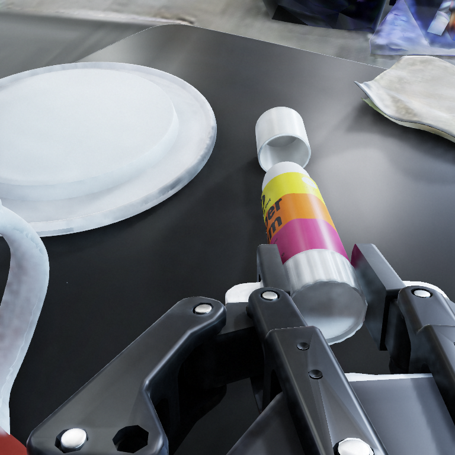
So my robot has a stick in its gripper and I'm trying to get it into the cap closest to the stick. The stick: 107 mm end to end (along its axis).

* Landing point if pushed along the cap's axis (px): (280, 156)
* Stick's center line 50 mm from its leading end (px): (299, 228)
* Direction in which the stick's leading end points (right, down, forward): [-0.01, -0.51, 0.86]
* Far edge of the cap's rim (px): (287, 174)
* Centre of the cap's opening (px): (284, 155)
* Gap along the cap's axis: 22.8 mm
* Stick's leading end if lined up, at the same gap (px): (288, 181)
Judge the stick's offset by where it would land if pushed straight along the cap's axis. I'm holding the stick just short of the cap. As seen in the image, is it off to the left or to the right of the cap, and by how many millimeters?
To the left, 2.0 mm
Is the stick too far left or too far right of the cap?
left
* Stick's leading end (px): (285, 181)
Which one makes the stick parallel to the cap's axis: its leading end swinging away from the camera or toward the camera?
Toward
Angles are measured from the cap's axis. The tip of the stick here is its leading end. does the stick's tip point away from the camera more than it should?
yes
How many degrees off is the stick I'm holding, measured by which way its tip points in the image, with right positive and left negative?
-3.0°
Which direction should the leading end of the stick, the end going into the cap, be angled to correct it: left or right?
right
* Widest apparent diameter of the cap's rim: 49 px
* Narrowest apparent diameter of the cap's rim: 39 px
